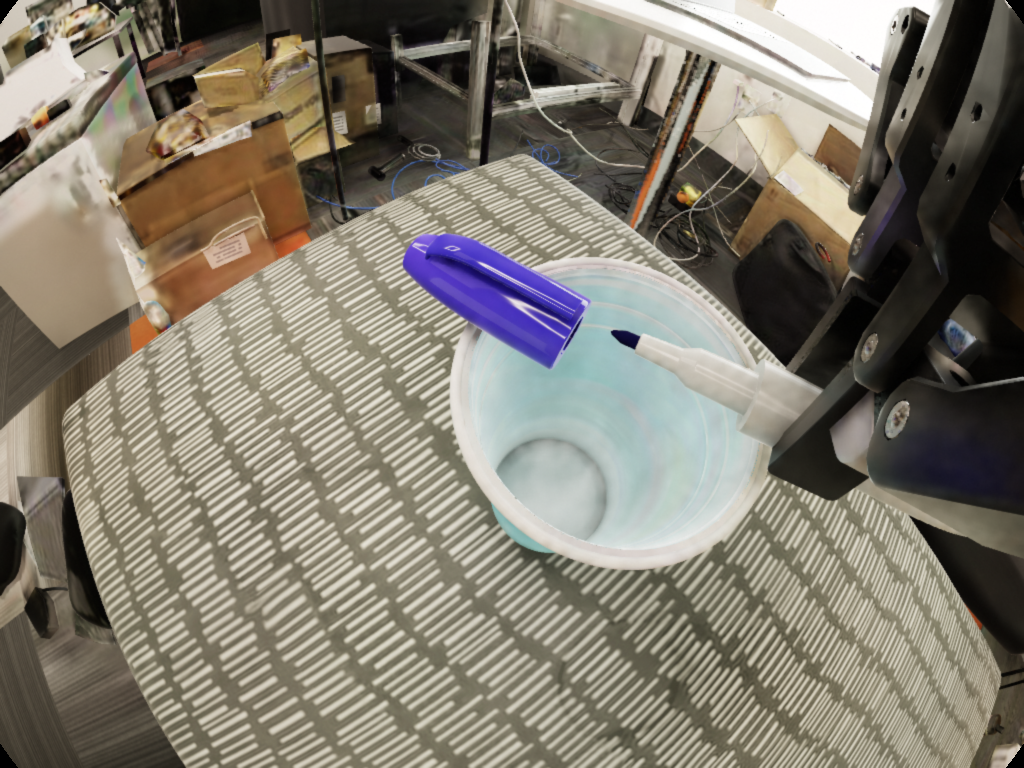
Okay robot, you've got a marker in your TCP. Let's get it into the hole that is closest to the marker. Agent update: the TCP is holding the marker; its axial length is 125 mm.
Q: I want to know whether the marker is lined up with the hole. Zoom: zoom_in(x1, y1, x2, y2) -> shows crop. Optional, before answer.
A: zoom_in(480, 230, 700, 450)
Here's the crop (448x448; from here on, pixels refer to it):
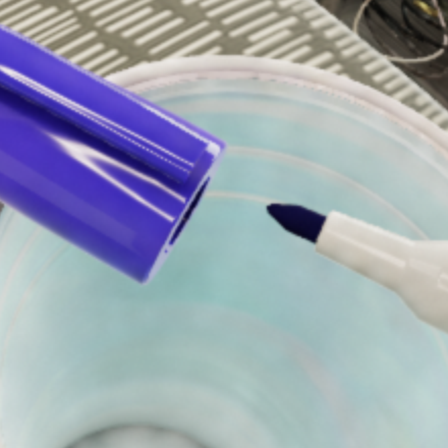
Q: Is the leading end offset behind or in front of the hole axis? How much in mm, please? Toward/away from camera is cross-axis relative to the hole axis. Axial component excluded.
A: Unclear from this view: somewhere between 7.0 mm in front and 7.0 mm behind. A closer look or another angle would help.
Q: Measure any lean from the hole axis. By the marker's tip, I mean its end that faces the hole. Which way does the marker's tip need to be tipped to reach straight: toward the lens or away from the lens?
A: Toward the lens, by 8°.
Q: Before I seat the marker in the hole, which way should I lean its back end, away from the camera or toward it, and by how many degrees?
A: Away from the camera, by 8 degrees.
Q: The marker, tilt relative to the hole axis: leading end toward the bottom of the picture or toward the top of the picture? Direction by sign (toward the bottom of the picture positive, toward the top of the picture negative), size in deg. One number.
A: 7
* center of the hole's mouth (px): (187, 212)
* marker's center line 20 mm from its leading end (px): (416, 271)
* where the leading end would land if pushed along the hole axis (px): (207, 173)
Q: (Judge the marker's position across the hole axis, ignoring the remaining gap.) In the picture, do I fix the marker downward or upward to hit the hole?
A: Fix it downward in the picture.
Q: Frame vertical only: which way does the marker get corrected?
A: Toward the bottom
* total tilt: 10°
